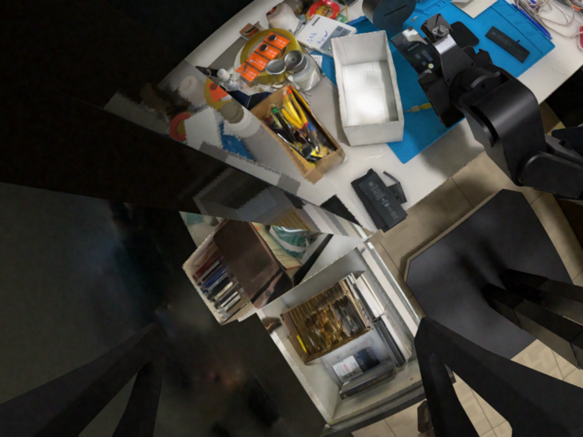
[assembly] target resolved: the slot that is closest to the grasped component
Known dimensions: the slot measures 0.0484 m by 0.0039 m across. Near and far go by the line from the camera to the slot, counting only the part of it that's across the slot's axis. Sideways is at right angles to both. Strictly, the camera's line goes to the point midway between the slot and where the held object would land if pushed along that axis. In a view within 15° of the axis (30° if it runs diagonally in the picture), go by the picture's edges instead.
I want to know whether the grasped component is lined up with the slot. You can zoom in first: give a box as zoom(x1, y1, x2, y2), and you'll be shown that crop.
zoom(320, 0, 450, 130)
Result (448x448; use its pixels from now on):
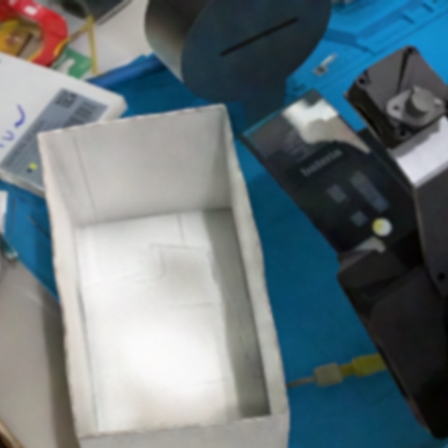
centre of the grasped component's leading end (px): (275, 111)
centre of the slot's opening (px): (259, 36)
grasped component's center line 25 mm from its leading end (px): (306, 145)
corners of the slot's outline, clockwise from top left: (219, 52), (297, 16), (297, 21), (220, 57)
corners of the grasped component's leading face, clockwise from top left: (237, 133), (312, 87), (312, 90), (238, 136)
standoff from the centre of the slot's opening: 46 mm
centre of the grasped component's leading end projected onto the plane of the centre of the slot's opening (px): (221, 55)
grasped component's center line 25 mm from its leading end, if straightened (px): (305, 145)
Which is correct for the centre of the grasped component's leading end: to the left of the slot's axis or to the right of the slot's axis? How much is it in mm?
22 mm left
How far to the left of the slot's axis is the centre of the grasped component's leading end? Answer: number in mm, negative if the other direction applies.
22
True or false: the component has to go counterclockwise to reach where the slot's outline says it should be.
False.
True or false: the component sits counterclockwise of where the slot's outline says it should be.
True.
